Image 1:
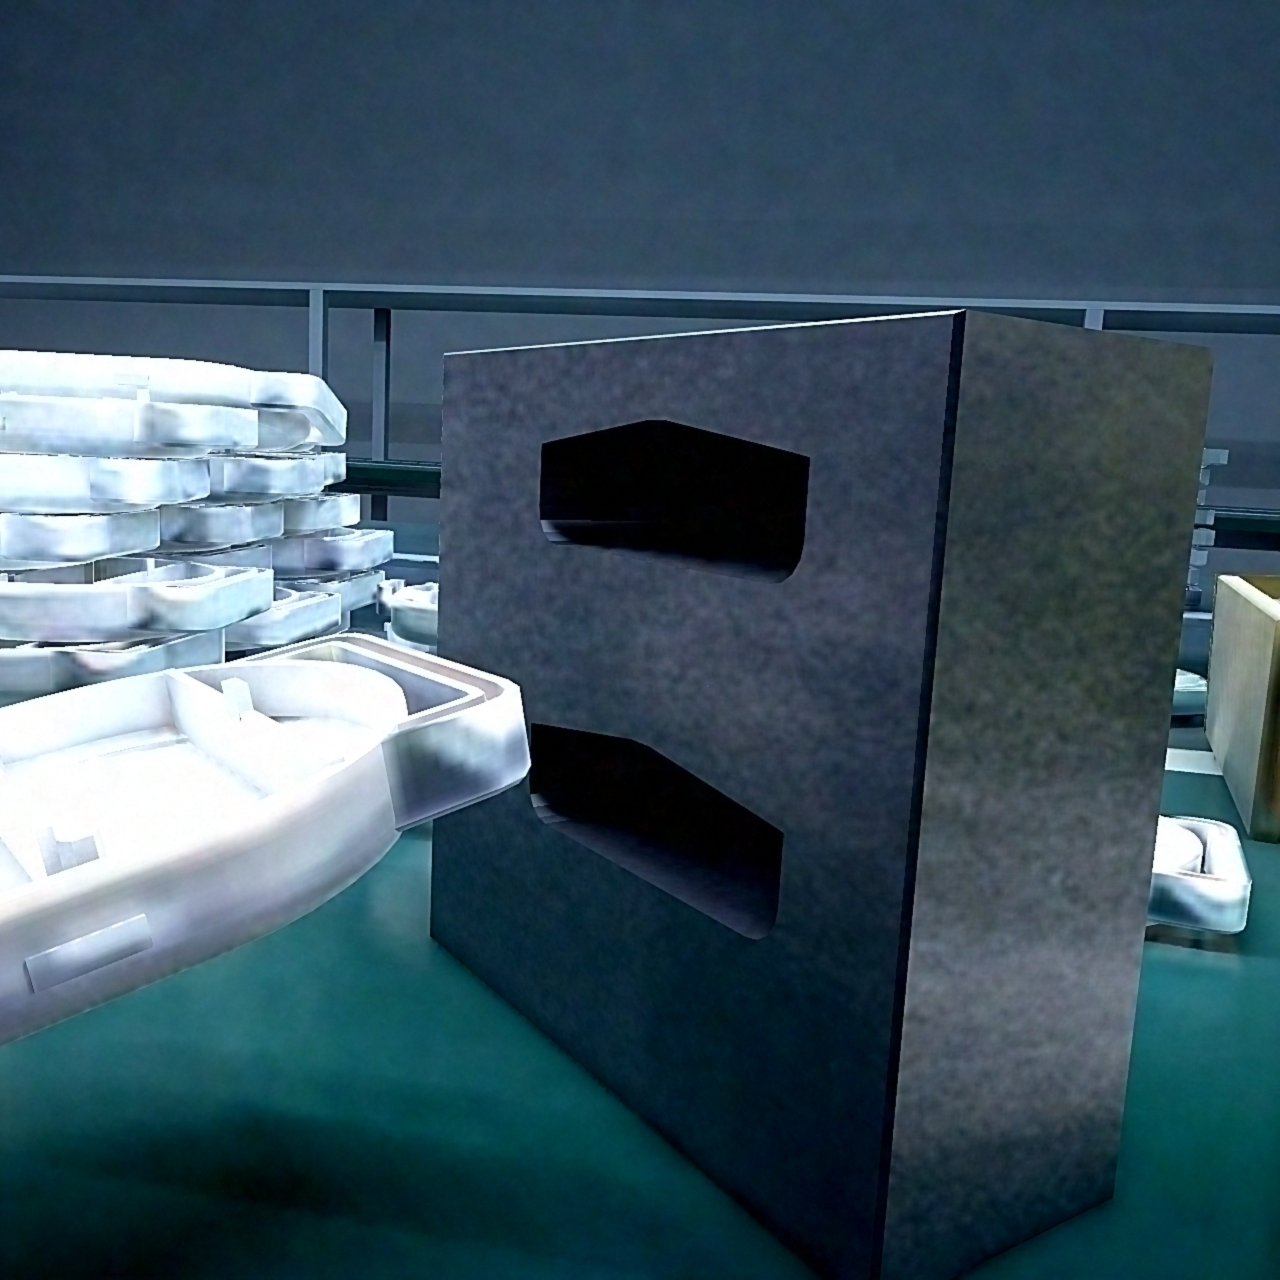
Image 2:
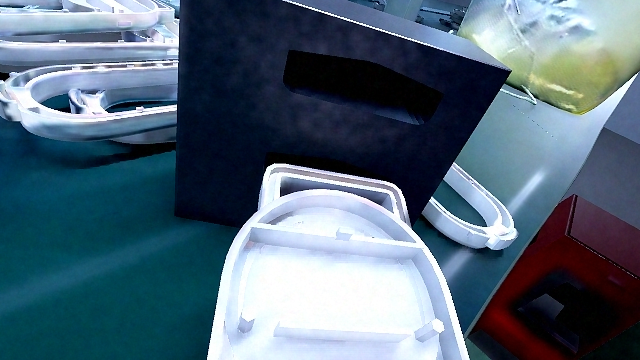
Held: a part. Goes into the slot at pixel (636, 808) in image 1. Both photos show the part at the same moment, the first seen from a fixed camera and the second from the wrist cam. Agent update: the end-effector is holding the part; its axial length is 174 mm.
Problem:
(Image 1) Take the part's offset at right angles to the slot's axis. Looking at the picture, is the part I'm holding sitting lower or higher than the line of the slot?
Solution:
higher
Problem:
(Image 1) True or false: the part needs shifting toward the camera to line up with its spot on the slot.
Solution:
True
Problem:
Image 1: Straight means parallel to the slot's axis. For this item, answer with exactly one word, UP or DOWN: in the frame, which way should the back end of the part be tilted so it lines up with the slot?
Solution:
UP
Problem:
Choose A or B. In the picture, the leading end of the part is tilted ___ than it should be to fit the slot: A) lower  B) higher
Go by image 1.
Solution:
B
